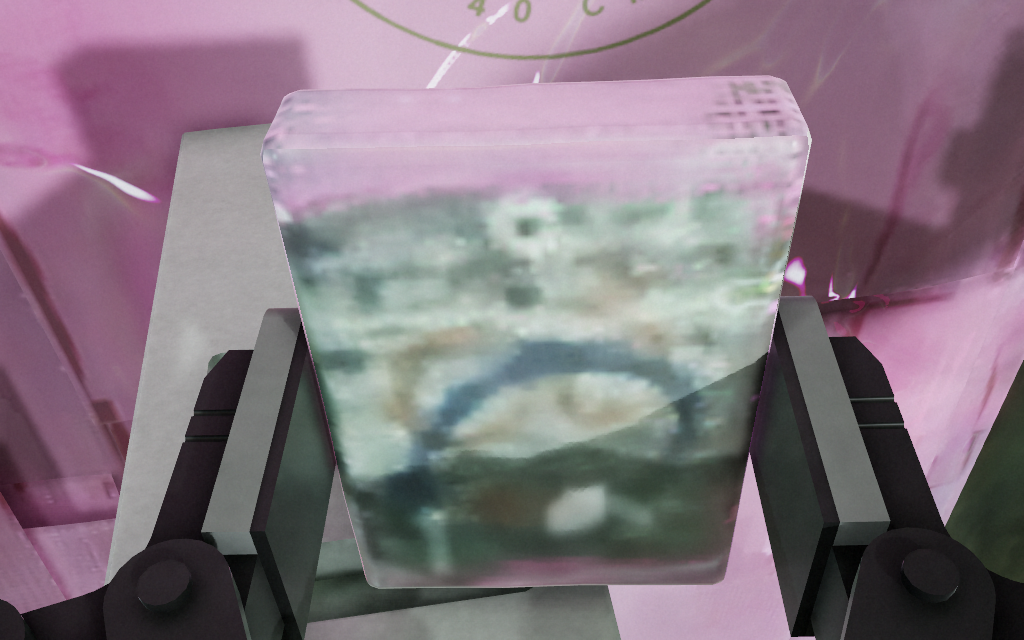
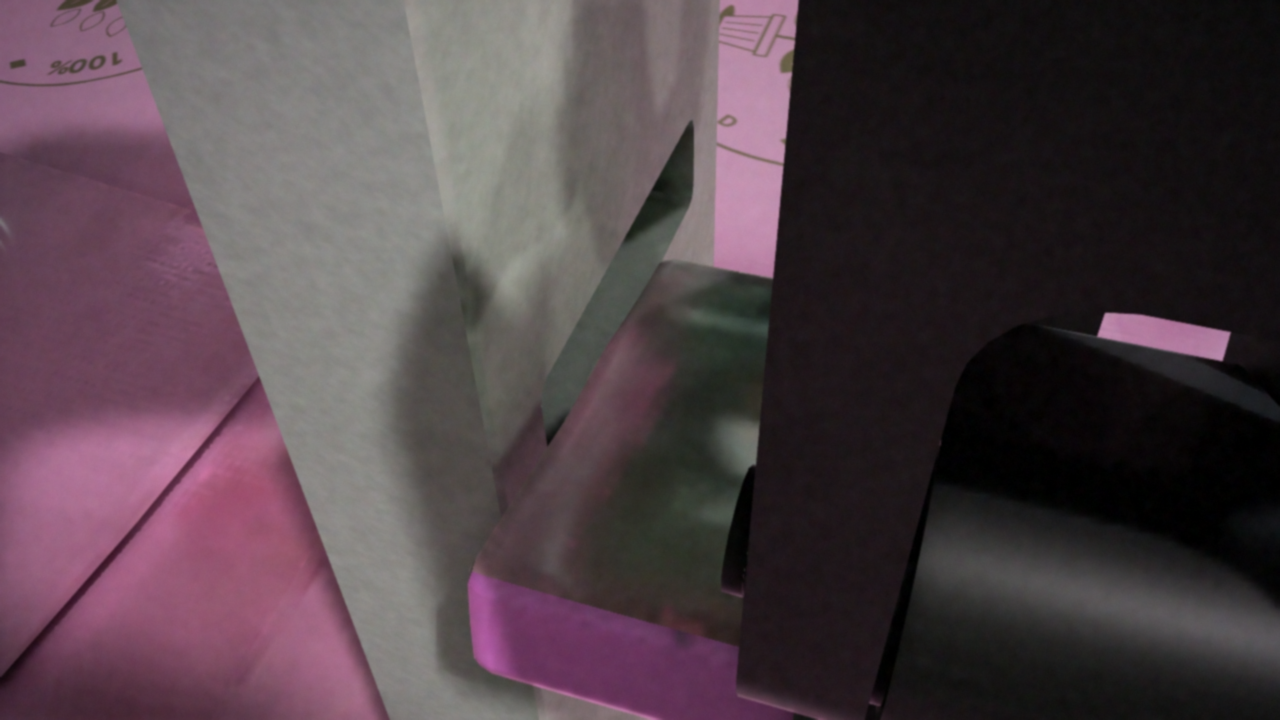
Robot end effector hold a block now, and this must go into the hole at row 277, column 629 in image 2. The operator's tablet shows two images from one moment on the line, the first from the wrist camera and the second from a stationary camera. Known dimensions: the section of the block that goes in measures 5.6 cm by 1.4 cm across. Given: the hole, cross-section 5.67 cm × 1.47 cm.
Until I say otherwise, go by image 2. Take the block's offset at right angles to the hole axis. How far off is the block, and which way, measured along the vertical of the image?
19 mm toward the bottom

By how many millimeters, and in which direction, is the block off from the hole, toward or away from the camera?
24 mm toward the camera

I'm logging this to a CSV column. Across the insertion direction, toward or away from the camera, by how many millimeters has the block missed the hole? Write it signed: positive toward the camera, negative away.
24
